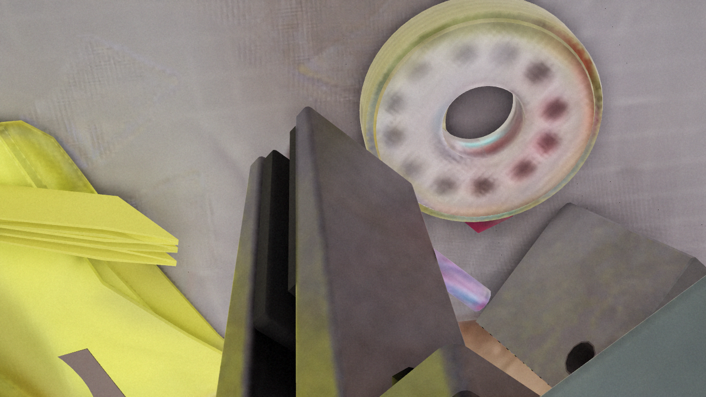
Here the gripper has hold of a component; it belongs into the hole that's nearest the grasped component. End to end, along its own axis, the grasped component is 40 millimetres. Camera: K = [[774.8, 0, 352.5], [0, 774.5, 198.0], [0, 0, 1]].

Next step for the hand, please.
Shift the component 0.0026 m up in the image and 0.0042 m towards the camera. Then push it straight in.
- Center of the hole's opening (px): (579, 358)
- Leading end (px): (481, 300)
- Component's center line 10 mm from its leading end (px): (451, 277)
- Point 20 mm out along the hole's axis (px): (524, 317)
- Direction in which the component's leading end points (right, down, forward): [0.75, 0.55, 0.37]
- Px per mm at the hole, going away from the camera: 3.0
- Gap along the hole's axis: 0.0290 m
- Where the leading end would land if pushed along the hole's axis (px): (563, 360)
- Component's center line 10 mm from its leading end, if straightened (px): (451, 277)
